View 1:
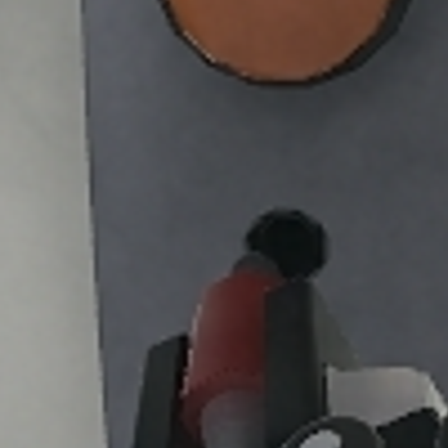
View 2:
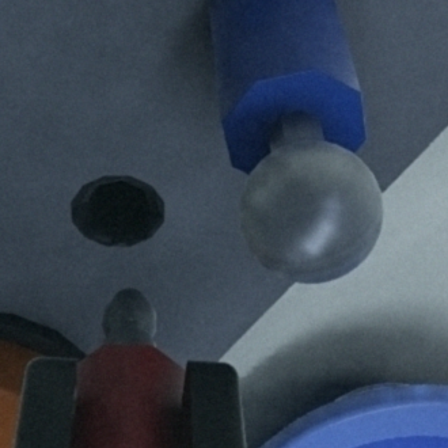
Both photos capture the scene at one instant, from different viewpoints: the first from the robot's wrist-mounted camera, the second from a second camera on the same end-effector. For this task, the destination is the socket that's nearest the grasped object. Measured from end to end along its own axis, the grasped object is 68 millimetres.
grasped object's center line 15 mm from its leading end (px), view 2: (128, 369)
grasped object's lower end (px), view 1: (255, 264)
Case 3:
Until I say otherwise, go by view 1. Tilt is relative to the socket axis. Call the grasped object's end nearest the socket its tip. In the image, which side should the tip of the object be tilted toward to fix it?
Right
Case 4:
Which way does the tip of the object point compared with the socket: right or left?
Left
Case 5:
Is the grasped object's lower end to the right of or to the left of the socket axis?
left
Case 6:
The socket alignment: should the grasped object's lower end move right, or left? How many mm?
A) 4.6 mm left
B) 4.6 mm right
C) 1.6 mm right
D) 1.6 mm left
B
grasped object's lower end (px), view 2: (129, 299)
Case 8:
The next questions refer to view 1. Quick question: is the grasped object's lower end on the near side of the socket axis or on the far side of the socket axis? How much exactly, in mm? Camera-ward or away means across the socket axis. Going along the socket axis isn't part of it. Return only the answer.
2.3 mm to the near side
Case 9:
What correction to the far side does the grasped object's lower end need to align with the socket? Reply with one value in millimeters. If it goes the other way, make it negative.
2.3
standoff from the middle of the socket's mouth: 14.9 mm
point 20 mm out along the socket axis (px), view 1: (278, 295)
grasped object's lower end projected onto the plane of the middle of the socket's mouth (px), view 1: (263, 231)
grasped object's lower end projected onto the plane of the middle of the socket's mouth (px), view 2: (130, 234)
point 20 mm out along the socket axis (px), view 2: (116, 301)
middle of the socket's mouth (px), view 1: (286, 247)
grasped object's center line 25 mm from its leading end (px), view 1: (248, 342)
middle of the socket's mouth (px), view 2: (117, 212)
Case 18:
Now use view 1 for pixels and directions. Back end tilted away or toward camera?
away
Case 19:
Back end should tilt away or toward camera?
toward
